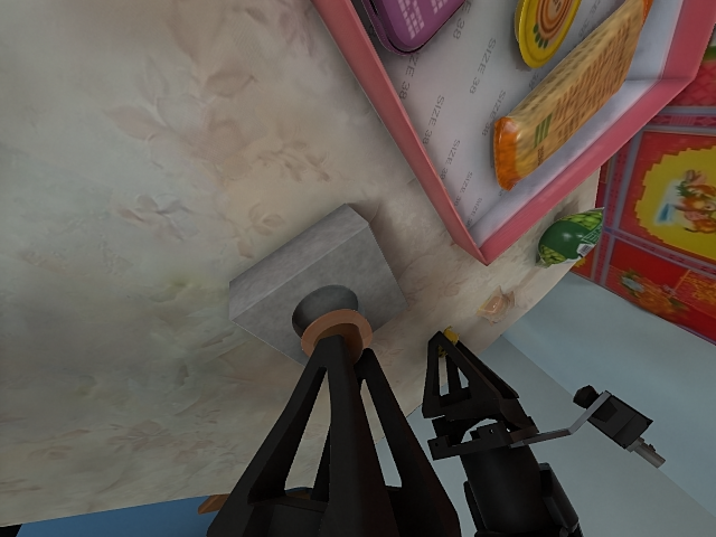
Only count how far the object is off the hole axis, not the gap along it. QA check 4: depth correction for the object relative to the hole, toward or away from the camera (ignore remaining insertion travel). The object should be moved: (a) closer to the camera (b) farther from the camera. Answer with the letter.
a
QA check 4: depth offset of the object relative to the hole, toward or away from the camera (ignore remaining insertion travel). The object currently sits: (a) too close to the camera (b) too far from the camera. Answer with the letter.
b
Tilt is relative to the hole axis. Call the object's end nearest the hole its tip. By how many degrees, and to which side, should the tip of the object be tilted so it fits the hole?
3.2° to the left
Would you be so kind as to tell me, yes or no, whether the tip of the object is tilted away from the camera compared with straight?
No
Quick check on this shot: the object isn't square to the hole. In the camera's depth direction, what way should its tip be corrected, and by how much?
Away from the camera, 2.3°
